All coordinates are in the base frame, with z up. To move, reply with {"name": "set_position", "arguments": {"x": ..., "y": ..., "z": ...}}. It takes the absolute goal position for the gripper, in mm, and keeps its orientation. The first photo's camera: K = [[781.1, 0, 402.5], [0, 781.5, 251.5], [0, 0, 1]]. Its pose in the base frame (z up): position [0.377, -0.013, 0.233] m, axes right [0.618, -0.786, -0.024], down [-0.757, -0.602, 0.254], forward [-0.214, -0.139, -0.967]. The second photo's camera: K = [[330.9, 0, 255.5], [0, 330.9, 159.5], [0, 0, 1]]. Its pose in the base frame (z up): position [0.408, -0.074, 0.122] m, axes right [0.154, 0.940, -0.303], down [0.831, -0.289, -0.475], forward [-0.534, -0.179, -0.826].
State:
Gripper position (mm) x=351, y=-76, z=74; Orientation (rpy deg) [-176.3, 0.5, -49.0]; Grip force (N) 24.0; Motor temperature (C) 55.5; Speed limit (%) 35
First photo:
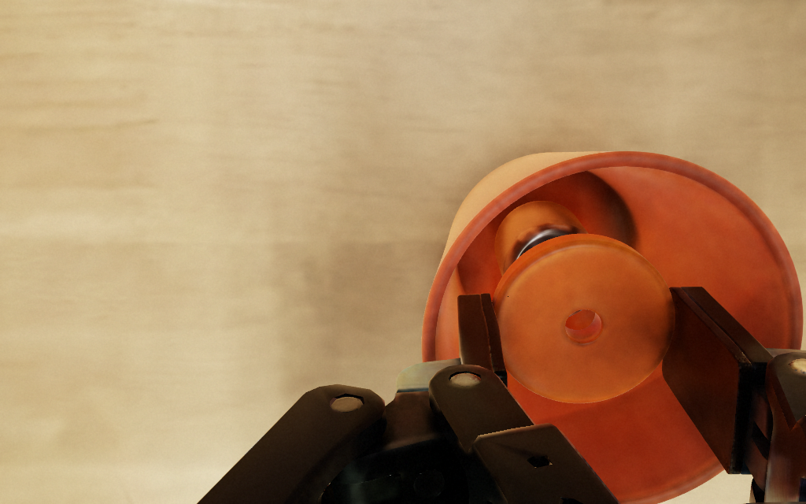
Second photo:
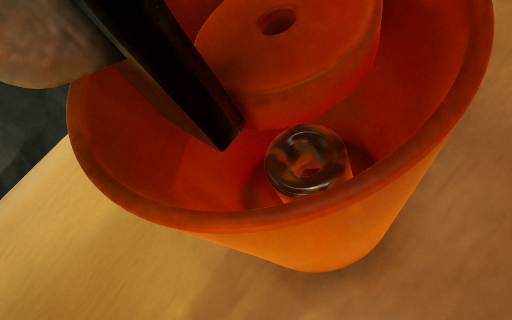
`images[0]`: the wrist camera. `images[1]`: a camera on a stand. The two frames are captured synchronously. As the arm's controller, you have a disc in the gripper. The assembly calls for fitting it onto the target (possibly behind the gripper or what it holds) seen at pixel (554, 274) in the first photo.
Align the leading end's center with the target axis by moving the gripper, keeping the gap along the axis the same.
{"name": "set_position", "arguments": {"x": 349, "y": -80, "z": 74}}

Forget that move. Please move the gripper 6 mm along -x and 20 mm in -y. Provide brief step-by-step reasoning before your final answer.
Now at x=351, y=-76, z=74
Move by x=-6, y=-20, z=0
x: 351 - 6 = 345
y: -76 - 20 = -96
z: 74 + 0 = 74
=> {"name": "set_position", "arguments": {"x": 345, "y": -96, "z": 74}}
